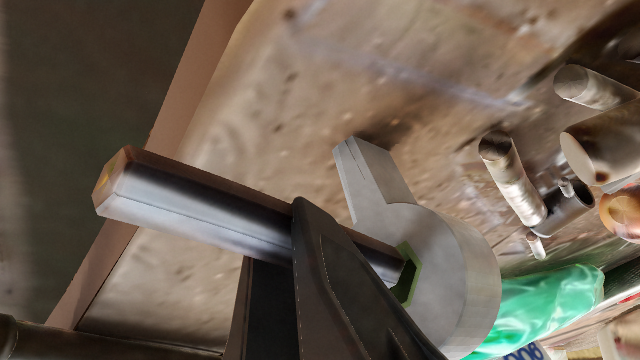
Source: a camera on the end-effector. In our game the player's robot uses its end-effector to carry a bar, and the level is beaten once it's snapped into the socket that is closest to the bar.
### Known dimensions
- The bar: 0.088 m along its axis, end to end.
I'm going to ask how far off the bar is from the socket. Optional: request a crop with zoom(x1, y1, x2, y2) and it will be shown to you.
zoom(250, 160, 450, 360)
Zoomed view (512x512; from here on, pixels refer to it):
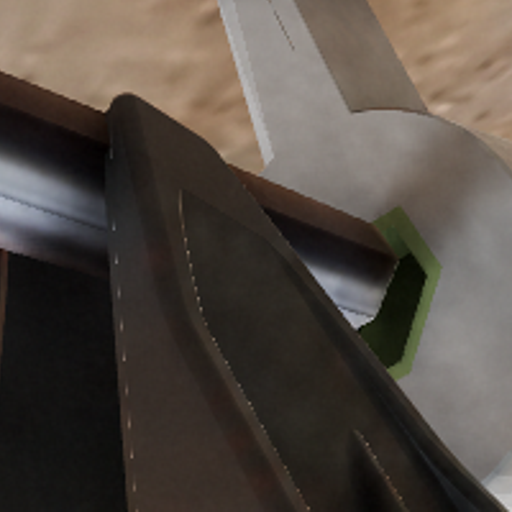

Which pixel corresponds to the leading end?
[357, 287]

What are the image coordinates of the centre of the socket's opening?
[365, 310]

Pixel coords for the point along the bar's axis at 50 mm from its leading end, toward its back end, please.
[28, 177]

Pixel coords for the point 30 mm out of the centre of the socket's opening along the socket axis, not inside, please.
[195, 286]

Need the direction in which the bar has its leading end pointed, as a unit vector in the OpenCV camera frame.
[0.68, 0.31, 0.67]

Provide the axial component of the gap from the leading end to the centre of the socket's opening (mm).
2.2 mm

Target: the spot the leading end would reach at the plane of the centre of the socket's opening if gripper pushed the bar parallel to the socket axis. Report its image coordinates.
[368, 288]

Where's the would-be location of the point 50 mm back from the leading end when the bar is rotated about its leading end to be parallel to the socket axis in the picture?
[37, 236]

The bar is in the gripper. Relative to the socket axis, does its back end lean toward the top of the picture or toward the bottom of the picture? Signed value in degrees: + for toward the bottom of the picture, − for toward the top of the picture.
-6

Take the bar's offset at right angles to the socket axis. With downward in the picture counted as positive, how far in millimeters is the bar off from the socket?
-2.5 mm

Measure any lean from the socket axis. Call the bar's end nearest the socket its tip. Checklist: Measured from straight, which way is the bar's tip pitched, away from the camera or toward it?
The tip is pitched 3° toward the camera.

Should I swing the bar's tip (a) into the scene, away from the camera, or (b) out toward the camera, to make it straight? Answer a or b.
a

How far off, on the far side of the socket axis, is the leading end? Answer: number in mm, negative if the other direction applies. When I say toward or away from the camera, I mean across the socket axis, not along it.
0.0
